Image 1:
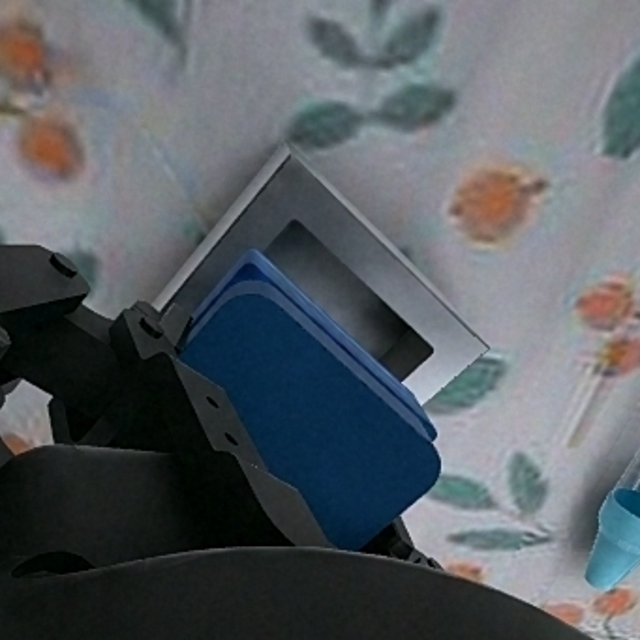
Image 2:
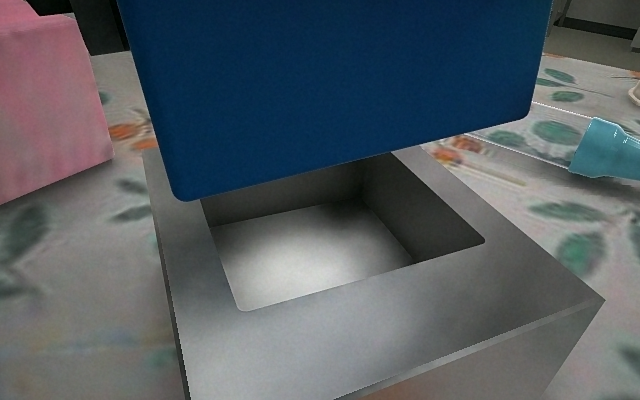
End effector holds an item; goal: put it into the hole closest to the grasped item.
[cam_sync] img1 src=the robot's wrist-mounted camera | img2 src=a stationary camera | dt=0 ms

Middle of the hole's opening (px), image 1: [298, 357]
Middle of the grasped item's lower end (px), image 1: [261, 401]
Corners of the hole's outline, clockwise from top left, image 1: [293, 216], [437, 350], [301, 471], [164, 364]
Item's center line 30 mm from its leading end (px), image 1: [260, 442]
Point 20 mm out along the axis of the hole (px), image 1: [301, 382]
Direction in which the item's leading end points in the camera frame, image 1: [0.06, -0.41, 0.91]
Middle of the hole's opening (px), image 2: [322, 197]
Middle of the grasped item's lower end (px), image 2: [306, 99]
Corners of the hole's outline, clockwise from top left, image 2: [186, 159], [369, 131], [489, 242], [237, 315]
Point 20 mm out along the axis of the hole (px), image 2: [327, 134]
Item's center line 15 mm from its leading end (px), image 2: [302, 27]
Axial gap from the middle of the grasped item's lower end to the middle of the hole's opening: 34.1 mm
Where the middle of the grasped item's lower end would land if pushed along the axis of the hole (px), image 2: [302, 220]
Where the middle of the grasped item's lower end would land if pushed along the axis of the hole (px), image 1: [261, 357]

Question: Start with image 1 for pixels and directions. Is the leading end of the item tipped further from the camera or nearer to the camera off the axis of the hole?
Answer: Further

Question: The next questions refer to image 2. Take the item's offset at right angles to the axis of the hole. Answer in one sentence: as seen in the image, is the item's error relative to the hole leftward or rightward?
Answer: Its error is leftward.

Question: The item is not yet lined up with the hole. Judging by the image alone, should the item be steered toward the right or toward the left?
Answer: Toward the right

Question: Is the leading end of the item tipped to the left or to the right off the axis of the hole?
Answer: Right
